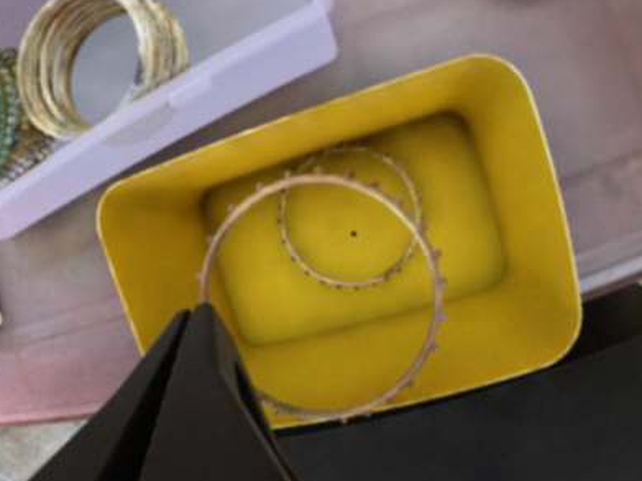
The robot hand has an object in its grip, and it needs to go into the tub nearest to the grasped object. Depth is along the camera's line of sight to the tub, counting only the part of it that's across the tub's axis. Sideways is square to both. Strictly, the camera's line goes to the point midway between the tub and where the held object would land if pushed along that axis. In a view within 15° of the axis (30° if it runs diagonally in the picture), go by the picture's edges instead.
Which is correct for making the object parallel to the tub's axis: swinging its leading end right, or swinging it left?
left

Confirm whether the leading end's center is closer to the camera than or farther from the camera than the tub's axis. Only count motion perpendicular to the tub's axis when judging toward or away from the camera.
farther

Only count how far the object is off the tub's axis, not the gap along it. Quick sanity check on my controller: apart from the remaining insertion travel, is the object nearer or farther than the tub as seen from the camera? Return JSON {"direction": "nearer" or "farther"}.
{"direction": "farther"}

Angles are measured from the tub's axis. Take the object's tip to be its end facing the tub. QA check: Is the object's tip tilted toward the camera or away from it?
The tip is tilted 6° away from the camera.

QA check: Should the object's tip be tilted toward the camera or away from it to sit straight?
The tip should be tilted 6° toward the camera.
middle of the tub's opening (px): (330, 272)
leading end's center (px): (317, 299)
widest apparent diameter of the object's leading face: 253 px
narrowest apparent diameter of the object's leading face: 247 px
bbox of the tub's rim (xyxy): [92, 47, 581, 434]
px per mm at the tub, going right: 3.9
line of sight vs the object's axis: 14°
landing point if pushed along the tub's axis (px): (328, 279)
